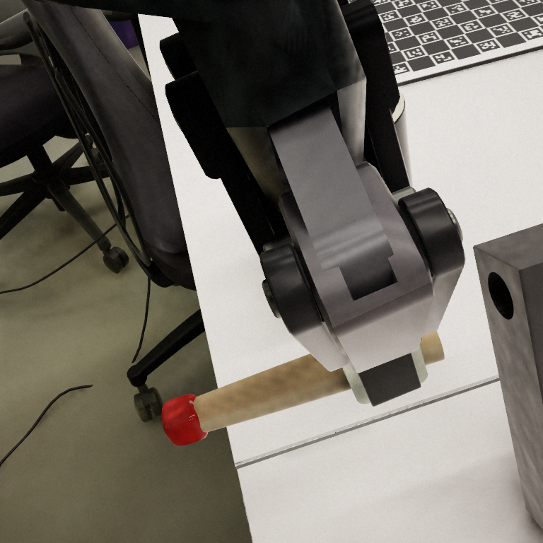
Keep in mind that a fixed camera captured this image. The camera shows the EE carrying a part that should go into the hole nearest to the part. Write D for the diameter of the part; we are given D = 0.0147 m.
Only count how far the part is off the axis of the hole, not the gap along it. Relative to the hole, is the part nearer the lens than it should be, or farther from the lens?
Nearer
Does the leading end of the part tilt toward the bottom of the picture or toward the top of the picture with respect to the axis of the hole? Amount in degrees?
0°
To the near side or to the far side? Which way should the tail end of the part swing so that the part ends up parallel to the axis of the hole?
Near side
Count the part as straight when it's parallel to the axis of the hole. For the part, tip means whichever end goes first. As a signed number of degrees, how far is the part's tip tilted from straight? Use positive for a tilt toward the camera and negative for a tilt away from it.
+6°
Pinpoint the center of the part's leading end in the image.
(434, 335)
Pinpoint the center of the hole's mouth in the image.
(500, 295)
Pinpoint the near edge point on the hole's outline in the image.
(509, 292)
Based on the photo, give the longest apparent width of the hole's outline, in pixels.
50 px
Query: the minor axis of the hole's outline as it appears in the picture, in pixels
19 px
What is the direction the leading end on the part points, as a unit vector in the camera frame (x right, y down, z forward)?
[0.94, -0.33, -0.07]
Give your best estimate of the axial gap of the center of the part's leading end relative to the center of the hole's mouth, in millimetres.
26.6 mm
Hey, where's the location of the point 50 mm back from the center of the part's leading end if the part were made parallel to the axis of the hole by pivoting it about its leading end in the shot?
(272, 389)
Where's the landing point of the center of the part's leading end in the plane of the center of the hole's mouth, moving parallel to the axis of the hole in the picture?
(519, 307)
